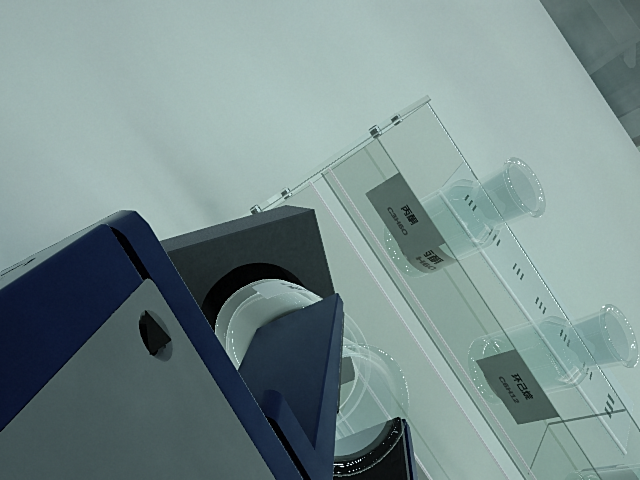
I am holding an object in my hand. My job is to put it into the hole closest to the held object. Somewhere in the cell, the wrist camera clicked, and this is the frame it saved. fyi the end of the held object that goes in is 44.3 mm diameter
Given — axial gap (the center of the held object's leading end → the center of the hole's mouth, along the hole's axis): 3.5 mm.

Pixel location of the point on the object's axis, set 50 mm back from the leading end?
(304, 367)
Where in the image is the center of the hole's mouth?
(257, 320)
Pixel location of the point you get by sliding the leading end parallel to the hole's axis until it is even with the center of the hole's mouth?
(266, 329)
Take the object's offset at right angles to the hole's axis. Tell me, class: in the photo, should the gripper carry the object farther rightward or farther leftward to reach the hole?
It should carry it farther leftward.
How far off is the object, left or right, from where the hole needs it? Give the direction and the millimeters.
3.4 mm right
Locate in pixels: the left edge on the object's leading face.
(213, 335)
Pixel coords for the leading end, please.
(268, 331)
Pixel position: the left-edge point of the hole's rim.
(198, 325)
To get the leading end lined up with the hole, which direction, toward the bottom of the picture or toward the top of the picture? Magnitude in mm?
Up, 3.8 mm
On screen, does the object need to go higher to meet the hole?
Yes
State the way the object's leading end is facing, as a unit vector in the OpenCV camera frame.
[-0.32, -0.09, 0.94]
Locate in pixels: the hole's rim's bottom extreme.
(258, 377)
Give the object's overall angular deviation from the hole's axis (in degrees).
0 degrees
